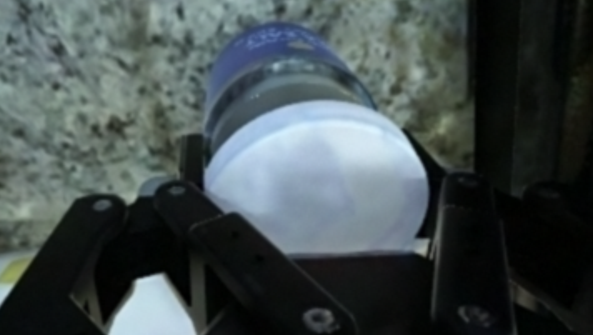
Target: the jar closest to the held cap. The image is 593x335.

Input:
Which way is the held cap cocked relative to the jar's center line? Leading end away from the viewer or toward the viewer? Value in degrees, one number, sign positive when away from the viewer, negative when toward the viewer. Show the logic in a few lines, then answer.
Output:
If it were straight, the held cap would be seen about 32° from end-on
It's seen about 41° from end-on
Its back end leans 41 - 32 = 9° away from the viewer, so its leading end points toward the viewer
So: -9

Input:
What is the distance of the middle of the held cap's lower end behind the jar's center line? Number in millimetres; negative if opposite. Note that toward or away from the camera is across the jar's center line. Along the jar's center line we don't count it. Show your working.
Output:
Leading end at (307, 196), jar at (297, 166)
Gap along the axis ≈ 14.8 mm
Pushed straight on, it lands at (300, 174)
Its miss has a component of 7.8 px away from the viewer
Scale that way ≈ 2.65 px/mm
Offset = 7.8 / 2.65 = 2.9 mm
So: 2.9
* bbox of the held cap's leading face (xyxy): [199, 100, 416, 270]
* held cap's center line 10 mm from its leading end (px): (314, 218)
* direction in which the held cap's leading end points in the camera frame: [-0.05, -0.56, 0.82]
